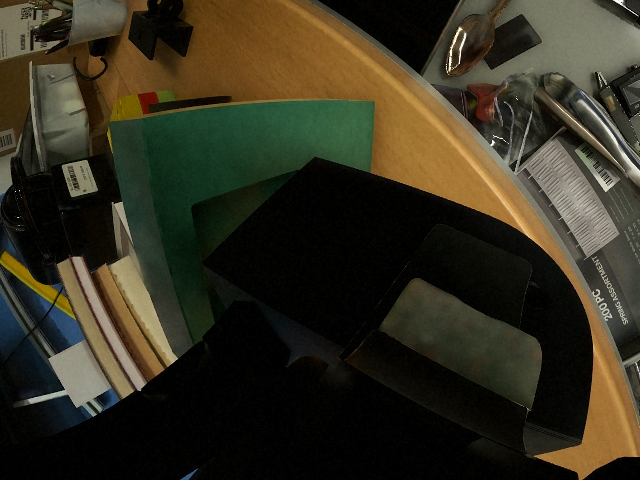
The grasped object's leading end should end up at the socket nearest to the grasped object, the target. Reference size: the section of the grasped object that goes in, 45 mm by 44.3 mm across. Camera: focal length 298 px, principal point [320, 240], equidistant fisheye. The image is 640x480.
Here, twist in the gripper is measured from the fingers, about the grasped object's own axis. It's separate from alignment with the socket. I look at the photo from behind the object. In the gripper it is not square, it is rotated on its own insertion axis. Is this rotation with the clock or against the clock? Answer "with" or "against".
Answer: against

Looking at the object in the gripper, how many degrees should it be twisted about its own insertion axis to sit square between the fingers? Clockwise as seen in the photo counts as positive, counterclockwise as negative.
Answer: 6.6°

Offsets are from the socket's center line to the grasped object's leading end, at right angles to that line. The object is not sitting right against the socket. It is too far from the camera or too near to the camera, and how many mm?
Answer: Too near to the camera, by 8.5 mm.

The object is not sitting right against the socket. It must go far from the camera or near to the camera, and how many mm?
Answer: Far from the camera, by 8.5 mm.

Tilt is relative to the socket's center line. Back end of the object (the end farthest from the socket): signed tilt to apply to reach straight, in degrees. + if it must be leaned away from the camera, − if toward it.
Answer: -10.3°

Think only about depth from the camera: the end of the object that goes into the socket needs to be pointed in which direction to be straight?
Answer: Away from the camera

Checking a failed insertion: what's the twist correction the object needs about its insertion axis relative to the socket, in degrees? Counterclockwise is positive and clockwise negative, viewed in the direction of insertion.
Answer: -17.8°

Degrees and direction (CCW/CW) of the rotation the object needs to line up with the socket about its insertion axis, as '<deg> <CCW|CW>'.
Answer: 17.8 CW

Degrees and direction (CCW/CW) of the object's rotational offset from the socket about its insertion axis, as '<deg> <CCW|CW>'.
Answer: 17.8 CCW
